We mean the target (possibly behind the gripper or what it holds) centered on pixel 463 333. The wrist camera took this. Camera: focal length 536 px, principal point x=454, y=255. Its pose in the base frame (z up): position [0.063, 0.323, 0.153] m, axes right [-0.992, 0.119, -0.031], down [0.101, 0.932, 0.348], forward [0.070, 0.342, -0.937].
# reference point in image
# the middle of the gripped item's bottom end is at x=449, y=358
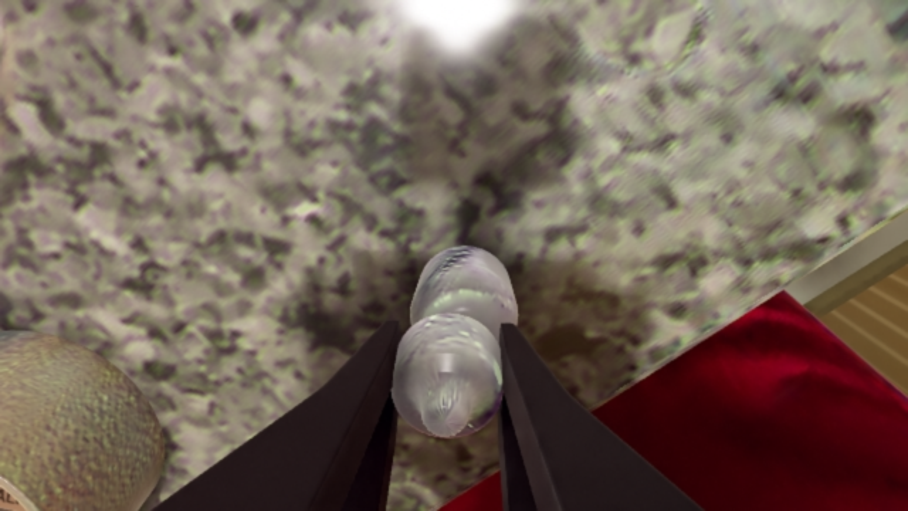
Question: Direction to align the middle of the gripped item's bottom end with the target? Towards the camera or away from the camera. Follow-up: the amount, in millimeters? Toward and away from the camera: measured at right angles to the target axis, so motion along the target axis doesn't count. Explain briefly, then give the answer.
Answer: Leading end at x=449, y=358, target at x=463, y=333
Gap along the axis ≈ 21.5 mm
Pushed straight on, it lands at x=452, y=313
Its miss has a component of 19.3 px towards the camera
Scale that way ≈ 3.49 px/mm
Offset = 19.3 / 3.49 = 5.5 mm
Answer: Away, 5.5 mm
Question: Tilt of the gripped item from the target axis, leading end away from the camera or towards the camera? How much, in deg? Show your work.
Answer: If it were straight, the gripped item would be seen about 31° from end-on
It's seen about 32° from end-on
Its back end leans 32 - 31 = 1° away from the camera, so its leading end points towards the camera
Answer: Towards, 1°
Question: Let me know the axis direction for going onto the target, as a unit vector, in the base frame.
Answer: [0.00, 0.00, -1.00]
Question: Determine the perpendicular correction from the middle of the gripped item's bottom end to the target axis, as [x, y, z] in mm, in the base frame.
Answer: [-2.1, 6.0, 0.0]
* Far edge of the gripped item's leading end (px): x=447, y=401
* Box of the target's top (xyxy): [430, 303, 496, 362]
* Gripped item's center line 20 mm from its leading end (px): x=444, y=418
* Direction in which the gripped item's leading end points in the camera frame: [0.03, -0.37, 0.93]
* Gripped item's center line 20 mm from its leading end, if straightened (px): x=444, y=416
